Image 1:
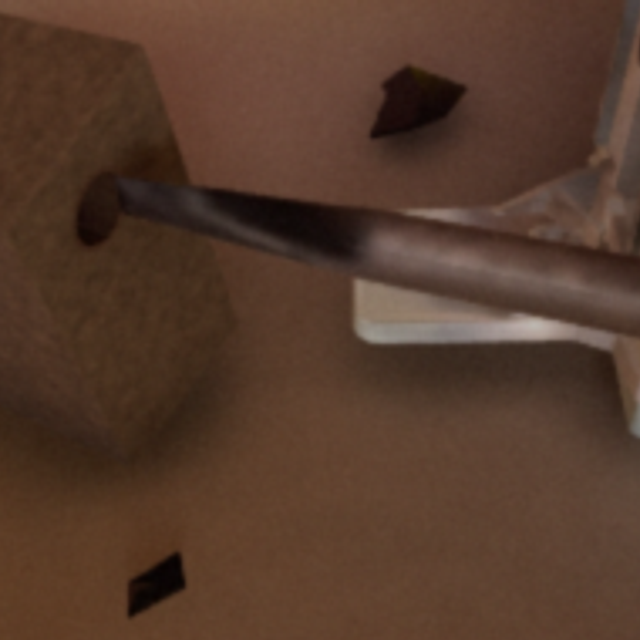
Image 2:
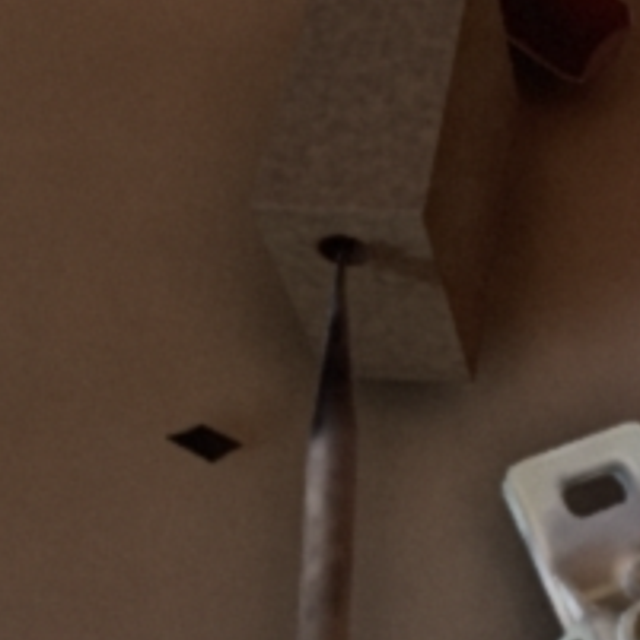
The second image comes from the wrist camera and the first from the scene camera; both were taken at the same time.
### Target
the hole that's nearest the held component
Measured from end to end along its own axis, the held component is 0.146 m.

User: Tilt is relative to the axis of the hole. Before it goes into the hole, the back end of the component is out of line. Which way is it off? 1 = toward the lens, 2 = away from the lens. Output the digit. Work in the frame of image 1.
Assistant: 2
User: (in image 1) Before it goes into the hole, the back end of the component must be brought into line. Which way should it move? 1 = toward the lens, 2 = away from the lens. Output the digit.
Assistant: 1
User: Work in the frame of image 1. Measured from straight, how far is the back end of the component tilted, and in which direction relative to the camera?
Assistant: 7.4°, away from the camera
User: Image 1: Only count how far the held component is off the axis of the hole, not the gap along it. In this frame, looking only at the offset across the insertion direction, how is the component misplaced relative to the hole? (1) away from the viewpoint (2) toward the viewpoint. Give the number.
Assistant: 2
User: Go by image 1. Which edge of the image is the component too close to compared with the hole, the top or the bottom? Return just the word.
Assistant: top
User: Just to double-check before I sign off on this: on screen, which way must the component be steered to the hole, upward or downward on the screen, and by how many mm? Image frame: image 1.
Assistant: Downward, 1.4 mm
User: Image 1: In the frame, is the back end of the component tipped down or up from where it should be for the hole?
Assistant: up
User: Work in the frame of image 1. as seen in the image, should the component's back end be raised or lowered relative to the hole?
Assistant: it should be lowered.
